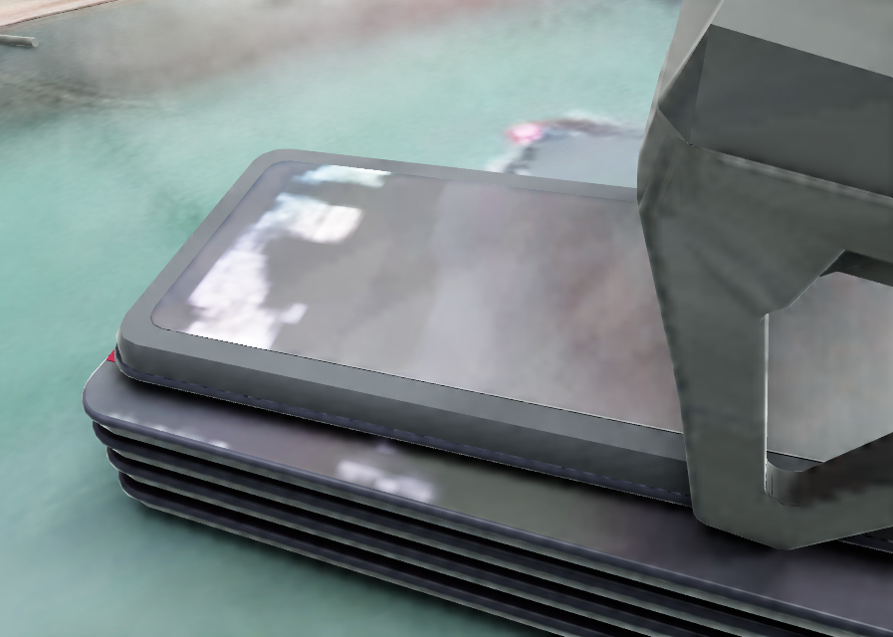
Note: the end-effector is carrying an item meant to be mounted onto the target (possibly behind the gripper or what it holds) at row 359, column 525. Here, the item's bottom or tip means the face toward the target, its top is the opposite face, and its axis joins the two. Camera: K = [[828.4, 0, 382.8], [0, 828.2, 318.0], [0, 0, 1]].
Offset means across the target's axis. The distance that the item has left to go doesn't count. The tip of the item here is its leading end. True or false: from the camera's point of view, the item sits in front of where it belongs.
False

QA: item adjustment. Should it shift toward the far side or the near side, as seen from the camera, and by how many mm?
Near side, 9.5 mm

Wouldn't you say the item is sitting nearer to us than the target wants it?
No

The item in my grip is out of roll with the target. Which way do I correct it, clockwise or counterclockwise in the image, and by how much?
Clockwise, by 2°.

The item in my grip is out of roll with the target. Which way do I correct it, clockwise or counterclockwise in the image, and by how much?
Clockwise, by 2°.

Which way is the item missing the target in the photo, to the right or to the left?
It's missing it to the right.

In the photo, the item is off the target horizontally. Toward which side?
The right side

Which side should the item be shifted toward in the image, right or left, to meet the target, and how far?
Left, 5.8 mm
